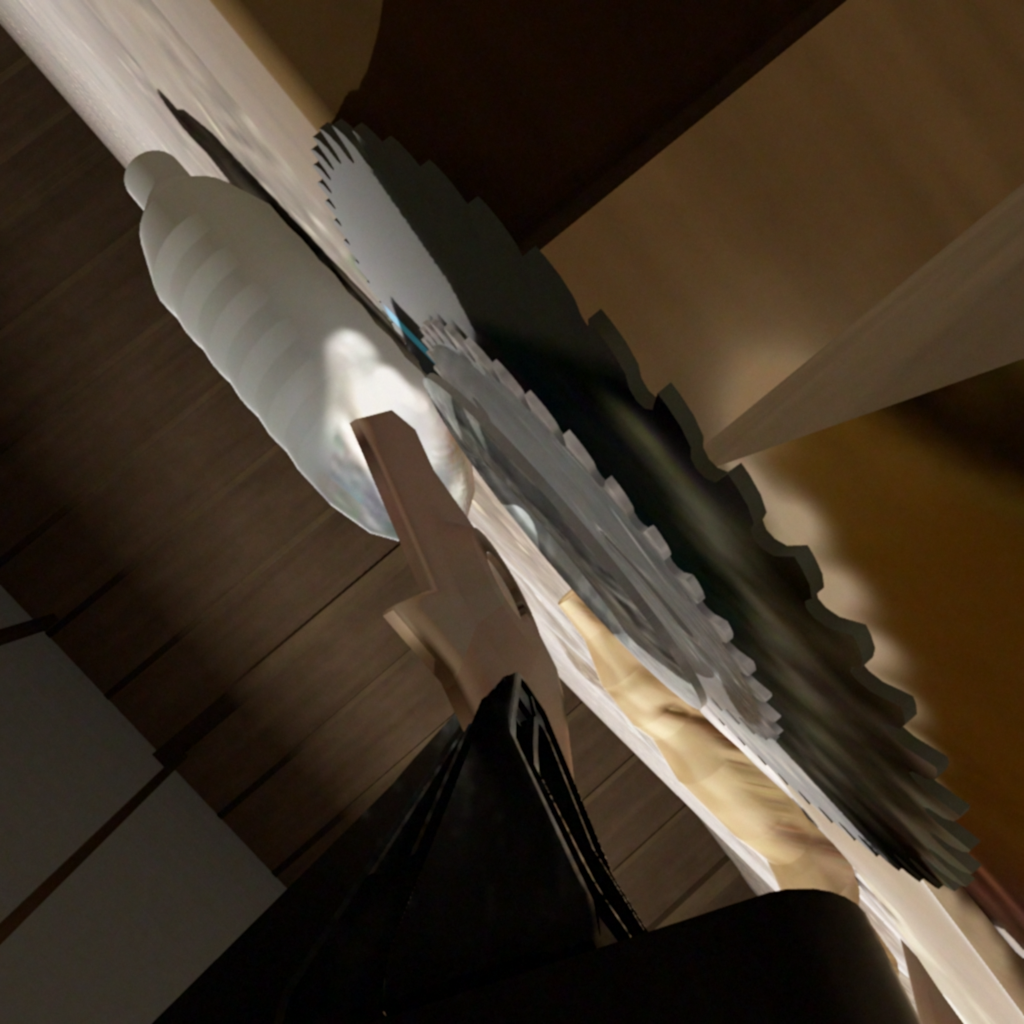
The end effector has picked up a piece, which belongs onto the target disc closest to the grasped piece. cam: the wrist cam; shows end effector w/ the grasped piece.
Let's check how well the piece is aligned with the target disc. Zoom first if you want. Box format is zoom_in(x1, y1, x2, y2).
zoom_in(310, 240, 850, 780)
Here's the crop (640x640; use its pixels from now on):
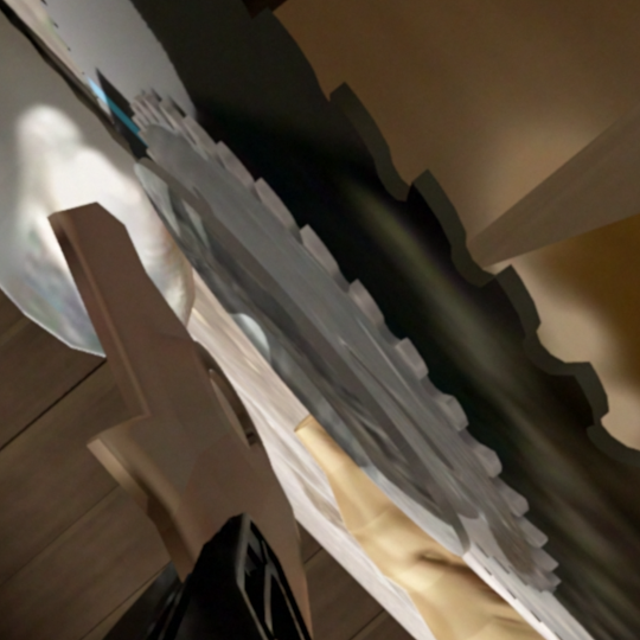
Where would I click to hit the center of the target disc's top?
(294, 384)
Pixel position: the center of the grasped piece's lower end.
(234, 411)
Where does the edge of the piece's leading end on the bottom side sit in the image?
(277, 489)
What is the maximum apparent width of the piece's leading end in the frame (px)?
177 px
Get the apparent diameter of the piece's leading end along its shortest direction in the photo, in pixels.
30 px
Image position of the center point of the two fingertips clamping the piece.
(242, 560)
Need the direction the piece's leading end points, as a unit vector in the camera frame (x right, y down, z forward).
[0.86, -0.50, -0.10]
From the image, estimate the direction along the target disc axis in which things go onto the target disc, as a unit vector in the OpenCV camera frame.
[0.76, -0.65, 0.06]
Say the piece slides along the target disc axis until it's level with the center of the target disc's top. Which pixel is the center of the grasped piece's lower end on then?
(276, 375)
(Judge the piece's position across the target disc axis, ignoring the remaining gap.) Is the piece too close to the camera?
No.
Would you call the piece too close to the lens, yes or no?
No
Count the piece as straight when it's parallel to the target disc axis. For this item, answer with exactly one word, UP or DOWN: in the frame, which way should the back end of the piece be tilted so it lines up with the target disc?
DOWN
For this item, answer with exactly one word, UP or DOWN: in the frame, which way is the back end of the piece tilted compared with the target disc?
UP
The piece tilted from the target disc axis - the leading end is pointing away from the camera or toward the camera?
Toward
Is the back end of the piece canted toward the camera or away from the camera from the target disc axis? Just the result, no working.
Away
